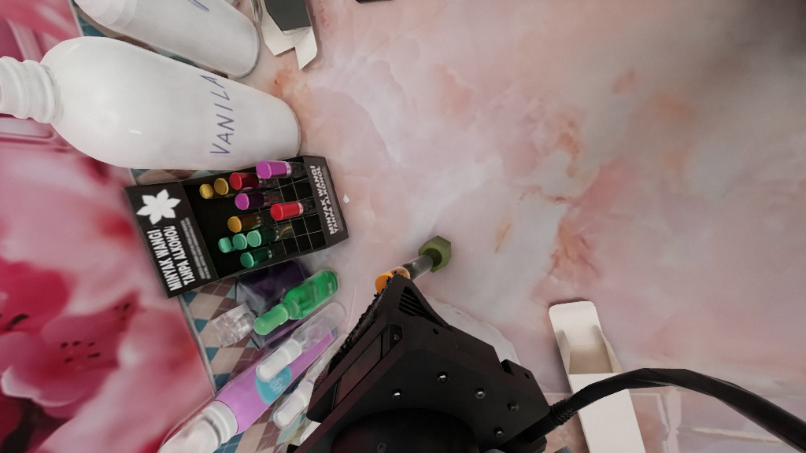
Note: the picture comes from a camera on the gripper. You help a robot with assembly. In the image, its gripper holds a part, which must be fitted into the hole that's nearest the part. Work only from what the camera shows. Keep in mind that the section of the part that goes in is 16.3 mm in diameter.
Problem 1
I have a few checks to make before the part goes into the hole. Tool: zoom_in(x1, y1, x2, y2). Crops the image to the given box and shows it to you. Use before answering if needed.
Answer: zoom_in(380, 210, 480, 310)
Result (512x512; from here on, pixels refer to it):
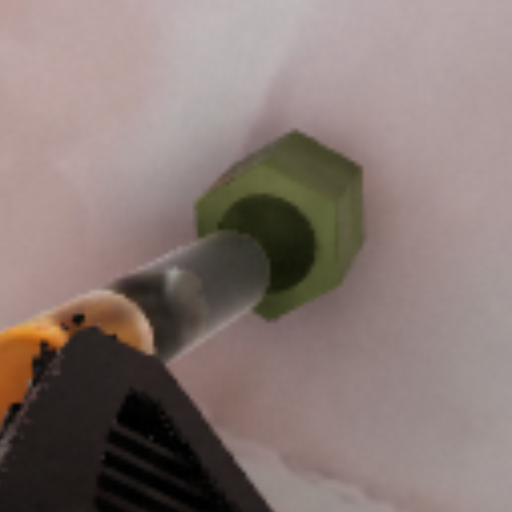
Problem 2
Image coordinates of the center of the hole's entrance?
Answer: (265, 243)
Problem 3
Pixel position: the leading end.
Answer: (232, 270)
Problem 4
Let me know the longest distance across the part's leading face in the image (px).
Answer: 83 px
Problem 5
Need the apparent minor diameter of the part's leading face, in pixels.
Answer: 75 px
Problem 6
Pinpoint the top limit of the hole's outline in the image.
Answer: (266, 193)
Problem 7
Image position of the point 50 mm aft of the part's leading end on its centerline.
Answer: (130, 327)
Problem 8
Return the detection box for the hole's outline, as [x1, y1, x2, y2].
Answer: [216, 194, 315, 292]
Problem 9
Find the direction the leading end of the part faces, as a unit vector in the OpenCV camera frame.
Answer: [0.41, -0.06, 0.91]
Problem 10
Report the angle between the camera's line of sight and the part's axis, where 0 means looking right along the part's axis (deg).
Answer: 22 deg
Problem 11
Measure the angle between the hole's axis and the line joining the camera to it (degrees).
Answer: 22 deg
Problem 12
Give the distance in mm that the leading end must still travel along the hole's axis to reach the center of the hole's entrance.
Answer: 4 mm
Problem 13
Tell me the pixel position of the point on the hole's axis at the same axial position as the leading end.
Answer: (260, 249)
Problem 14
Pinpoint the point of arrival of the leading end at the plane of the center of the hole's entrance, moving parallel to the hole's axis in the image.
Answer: (237, 263)
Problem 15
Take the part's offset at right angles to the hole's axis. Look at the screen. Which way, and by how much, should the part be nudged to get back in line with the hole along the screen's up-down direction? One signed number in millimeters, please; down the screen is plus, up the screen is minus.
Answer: -5 mm
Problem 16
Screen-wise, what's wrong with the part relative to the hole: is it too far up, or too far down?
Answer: It's too far down on the screen.
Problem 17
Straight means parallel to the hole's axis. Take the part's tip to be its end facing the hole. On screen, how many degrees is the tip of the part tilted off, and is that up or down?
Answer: 7°, down
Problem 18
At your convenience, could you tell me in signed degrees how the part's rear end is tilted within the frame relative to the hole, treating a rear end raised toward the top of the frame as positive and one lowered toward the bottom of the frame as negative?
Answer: +7°
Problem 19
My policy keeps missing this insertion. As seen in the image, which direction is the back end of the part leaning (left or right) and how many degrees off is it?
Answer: Left, 5 degrees
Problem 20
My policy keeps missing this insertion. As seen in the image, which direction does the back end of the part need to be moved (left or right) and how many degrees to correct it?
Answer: Right, 5 degrees
